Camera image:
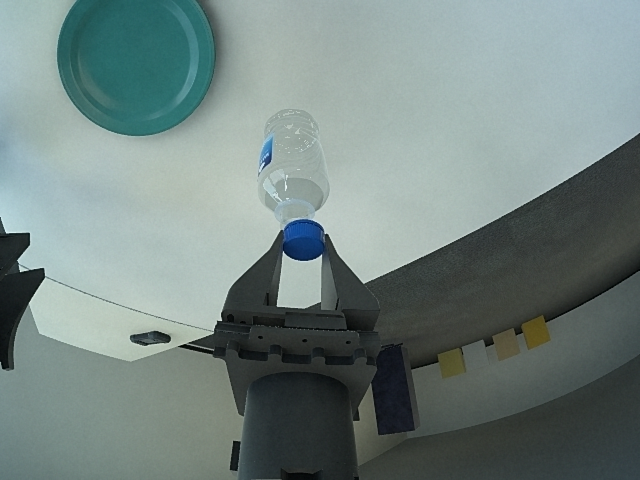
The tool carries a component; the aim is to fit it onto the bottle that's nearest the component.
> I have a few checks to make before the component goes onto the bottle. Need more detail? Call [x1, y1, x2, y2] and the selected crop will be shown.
[250, 160, 350, 260]
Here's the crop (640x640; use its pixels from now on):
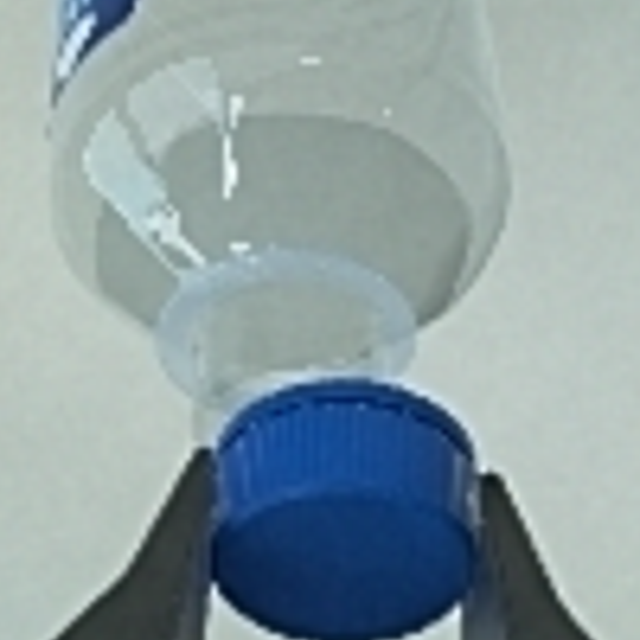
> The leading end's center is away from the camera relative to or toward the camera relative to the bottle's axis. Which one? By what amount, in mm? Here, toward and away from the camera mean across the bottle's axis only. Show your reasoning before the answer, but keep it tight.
Leading end at (344,467), bottle at (291,424)
Gap along the axis ≈ 8.6 mm
Pushed straight on, it lands at (340,408)
Its miss has a component of 13.6 px toward the camera
Scale that way ≈ 5.21 px/mm
Offset = 13.6 / 5.21 = 2.6 mm
So: 2.6 mm toward
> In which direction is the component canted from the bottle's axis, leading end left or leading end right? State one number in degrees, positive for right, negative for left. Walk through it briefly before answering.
Leading end at (344,467)
10 mm back along its center line: (343,537)
If it were straight, that would be at (350,541)
The difference has a component of 6.3 px left
At about 9.08 px/mm, that's 6.3 / 9.08 = 0.7 mm
Its back end leans asin(0.7 / 10) = 4° that way, so its leading end points right
So: +4
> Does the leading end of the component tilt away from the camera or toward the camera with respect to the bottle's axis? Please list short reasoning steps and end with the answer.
If it were straight, the component would be seen about 54° from end-on
It's seen about 50° from end-on
Its back end leans 54 - 50 = 4° toward the camera, so its leading end points away from the camera
So: away
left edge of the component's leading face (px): (212,469)
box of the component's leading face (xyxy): [212, 376, 477, 548]
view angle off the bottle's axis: 53 deg
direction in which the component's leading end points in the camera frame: [-0.03, -0.78, 0.63]
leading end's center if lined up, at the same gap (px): (294,484)
